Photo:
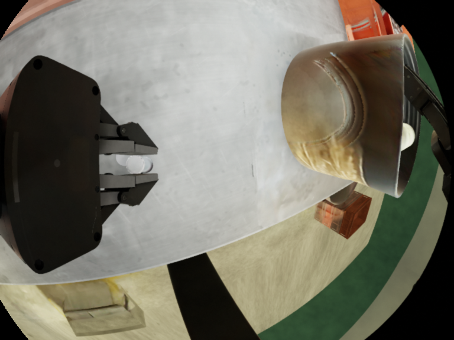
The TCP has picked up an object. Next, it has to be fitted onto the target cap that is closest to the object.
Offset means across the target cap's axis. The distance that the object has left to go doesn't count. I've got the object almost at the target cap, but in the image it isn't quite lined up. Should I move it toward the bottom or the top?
bottom
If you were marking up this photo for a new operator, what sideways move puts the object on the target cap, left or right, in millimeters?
Right, 8.0 mm
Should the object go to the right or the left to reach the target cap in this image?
The right
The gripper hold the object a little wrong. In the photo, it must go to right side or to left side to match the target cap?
Right side
